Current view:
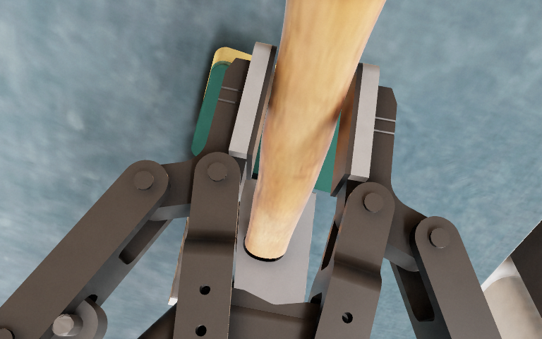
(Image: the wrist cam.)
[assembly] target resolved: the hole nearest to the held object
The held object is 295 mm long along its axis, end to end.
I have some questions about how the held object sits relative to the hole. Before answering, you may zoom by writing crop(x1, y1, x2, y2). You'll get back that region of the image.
crop(230, 190, 340, 300)
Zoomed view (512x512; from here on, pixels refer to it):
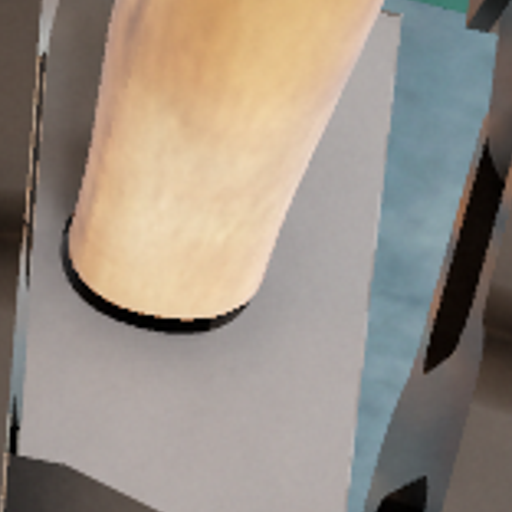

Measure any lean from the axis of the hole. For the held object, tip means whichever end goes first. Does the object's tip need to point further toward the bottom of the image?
No

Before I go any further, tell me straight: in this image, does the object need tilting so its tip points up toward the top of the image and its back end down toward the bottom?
Yes

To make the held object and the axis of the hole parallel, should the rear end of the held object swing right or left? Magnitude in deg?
right, 9.2°

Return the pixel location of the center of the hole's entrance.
(159, 259)

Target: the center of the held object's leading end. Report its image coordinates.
(167, 251)

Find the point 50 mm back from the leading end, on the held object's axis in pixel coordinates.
(194, 144)

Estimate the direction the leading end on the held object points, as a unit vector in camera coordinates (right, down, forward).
[-0.08, 0.41, 0.91]

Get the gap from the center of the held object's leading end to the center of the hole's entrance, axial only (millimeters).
5 mm

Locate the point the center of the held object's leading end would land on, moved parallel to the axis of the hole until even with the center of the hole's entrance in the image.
(159, 258)
